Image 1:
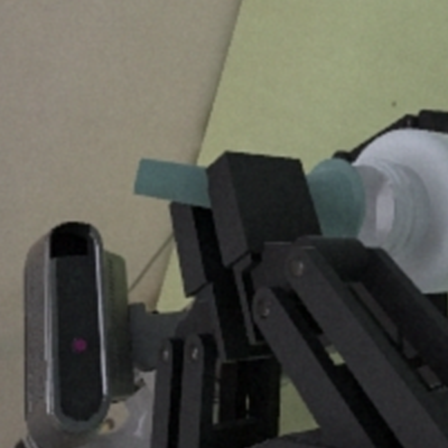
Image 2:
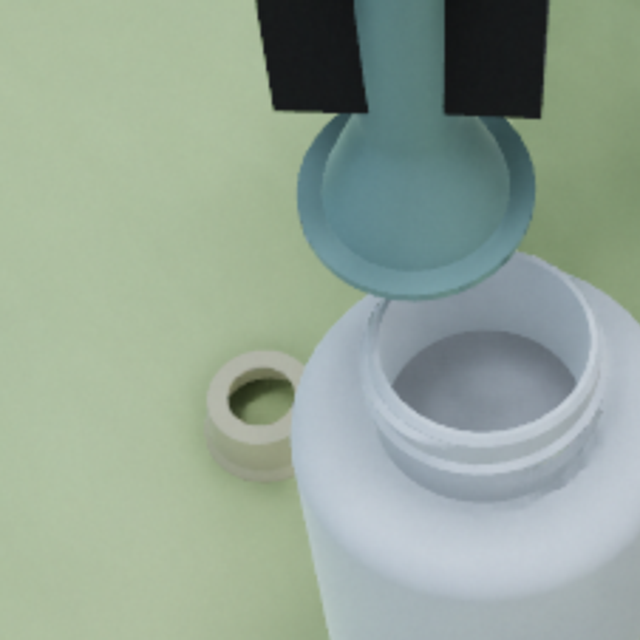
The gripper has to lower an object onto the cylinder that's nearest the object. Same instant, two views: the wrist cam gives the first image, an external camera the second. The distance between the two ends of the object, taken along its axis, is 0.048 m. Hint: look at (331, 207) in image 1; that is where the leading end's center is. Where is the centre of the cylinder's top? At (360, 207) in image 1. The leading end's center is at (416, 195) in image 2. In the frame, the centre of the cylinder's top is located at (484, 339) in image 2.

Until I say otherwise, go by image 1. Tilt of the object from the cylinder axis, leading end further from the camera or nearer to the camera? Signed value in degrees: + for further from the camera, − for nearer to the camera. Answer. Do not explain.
-3.2
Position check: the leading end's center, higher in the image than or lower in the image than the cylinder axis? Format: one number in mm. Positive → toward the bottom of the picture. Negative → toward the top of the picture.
0.3
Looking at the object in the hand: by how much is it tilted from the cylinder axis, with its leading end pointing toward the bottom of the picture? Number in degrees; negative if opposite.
4.3
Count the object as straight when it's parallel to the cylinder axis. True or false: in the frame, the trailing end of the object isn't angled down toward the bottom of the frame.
True
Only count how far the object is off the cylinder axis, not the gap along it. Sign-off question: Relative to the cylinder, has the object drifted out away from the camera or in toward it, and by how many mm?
In toward the camera, 7.4 mm
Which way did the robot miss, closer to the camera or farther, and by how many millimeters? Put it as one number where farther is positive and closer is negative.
-7.4 mm
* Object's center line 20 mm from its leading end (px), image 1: (257, 195)
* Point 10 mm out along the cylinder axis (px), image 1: (331, 205)
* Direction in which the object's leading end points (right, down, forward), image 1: [0.79, 0.22, 0.58]
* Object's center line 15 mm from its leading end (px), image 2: (408, 91)
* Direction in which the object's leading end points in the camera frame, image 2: [0.06, 0.29, 0.96]
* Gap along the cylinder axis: 17.0 mm
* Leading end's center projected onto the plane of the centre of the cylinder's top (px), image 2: (423, 305)
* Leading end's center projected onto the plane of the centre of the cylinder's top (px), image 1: (383, 210)
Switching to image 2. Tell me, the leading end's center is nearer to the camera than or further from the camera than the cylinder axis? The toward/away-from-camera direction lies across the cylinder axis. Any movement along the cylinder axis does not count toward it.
Further
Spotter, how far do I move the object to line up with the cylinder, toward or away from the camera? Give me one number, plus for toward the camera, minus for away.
+4.5 mm
